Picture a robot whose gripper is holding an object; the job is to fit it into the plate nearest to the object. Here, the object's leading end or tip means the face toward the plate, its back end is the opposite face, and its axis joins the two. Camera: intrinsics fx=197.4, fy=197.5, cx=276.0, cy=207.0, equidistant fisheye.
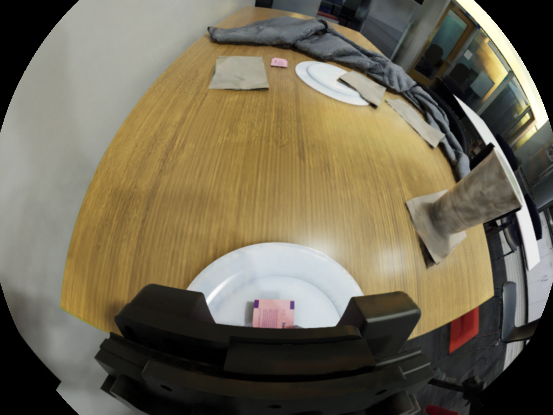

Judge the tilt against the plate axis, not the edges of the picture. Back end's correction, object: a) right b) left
a
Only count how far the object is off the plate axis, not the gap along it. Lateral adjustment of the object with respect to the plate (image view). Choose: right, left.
Right
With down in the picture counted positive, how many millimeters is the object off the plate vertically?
-11.5 mm
